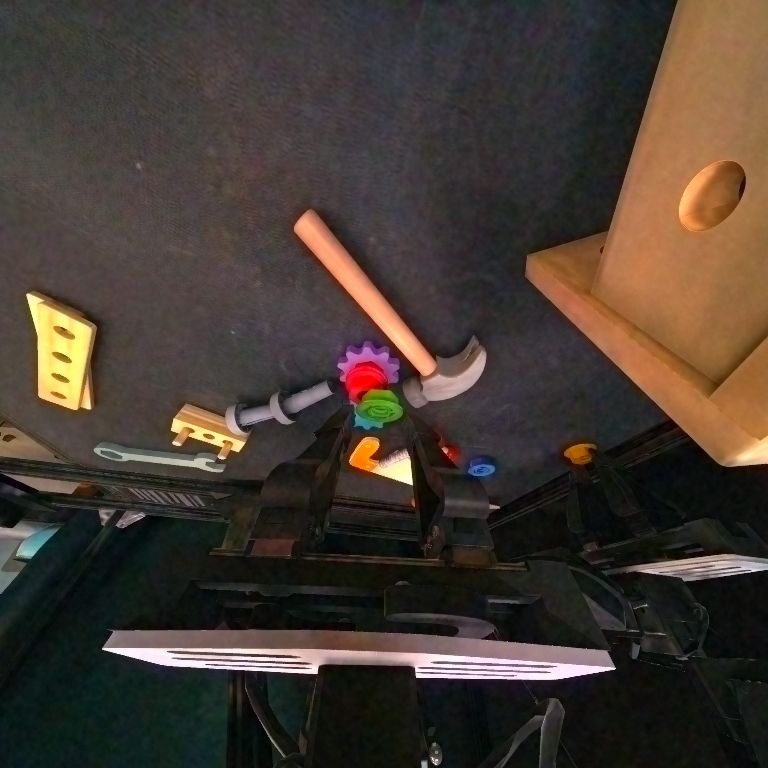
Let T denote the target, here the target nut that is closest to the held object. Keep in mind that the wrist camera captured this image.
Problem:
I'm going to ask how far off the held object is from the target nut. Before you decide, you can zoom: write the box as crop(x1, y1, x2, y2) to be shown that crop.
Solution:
crop(300, 330, 430, 460)
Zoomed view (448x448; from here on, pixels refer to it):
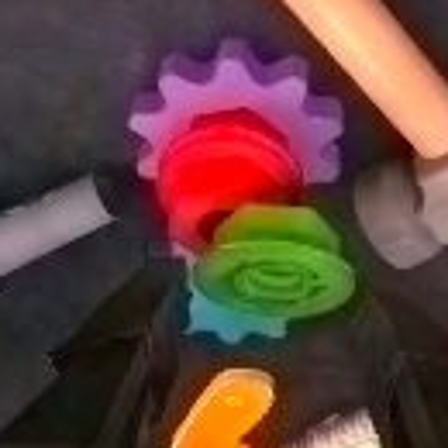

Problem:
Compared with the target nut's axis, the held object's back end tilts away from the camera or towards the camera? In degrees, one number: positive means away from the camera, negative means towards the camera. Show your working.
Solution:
If it were straight, the held object would be seen about 49° from end-on
It's seen about 60° from end-on
Its back end leans 60 - 49 = 11° away from the camera, so its leading end points towards the camera
So: +11

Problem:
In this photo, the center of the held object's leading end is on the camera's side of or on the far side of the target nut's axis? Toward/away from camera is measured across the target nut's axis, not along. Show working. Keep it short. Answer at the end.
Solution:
Leading end at x=276, y=233, target nut at x=224, y=230
Gap along the axis ≈ 4.1 mm
Pushed straight on, it lands at x=277, y=220
Its miss has a component of 15.0 px towards the camera
Scale that way ≈ 2.97 px/mm
Offset = 15.0 / 2.97 = 5.1 mm
So: camera's side

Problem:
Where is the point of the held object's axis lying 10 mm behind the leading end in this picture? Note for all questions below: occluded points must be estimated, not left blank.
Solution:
x=273, y=274

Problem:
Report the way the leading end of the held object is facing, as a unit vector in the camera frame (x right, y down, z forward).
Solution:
[0.04, -0.83, 0.55]

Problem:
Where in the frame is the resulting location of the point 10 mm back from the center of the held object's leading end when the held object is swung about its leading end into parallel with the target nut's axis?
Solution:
x=274, y=269
